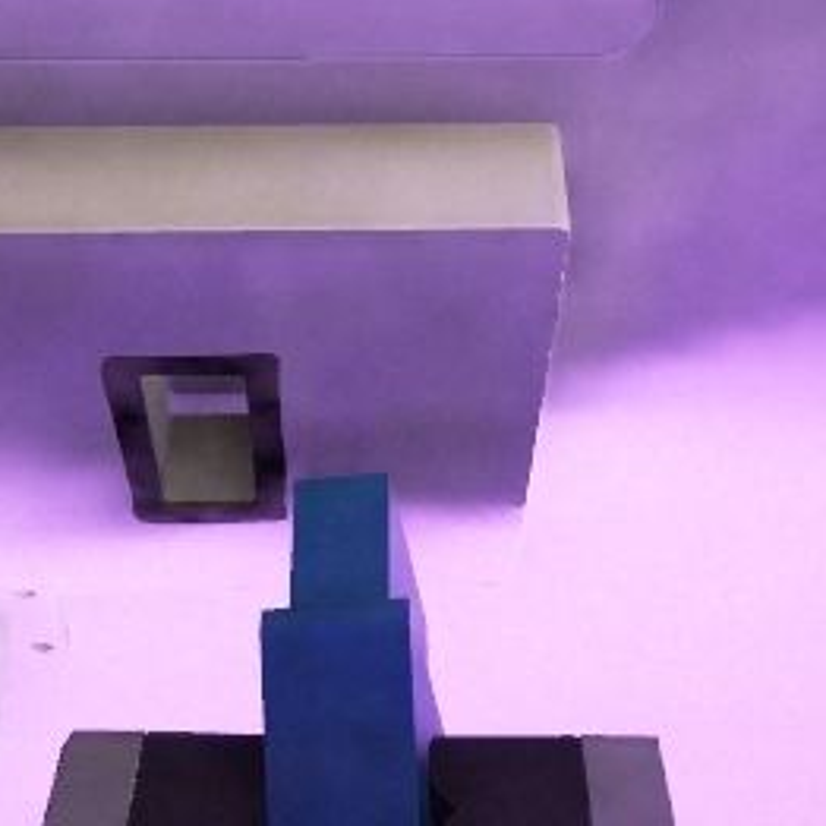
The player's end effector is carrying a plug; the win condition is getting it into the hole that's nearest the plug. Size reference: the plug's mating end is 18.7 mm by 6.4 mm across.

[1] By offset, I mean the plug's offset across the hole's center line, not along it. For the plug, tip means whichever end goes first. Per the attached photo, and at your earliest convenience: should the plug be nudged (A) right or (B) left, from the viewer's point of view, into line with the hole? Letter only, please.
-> B
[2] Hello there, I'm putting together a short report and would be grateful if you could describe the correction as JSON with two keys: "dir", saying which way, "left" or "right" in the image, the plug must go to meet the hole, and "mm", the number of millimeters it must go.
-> {"dir": "left", "mm": 11.8}
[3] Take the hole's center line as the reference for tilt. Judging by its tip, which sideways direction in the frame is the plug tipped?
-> Right
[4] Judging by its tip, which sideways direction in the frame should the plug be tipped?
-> Left
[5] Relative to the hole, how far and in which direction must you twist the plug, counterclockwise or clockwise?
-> Twist it 10° clockwise.
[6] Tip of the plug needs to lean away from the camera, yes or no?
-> No
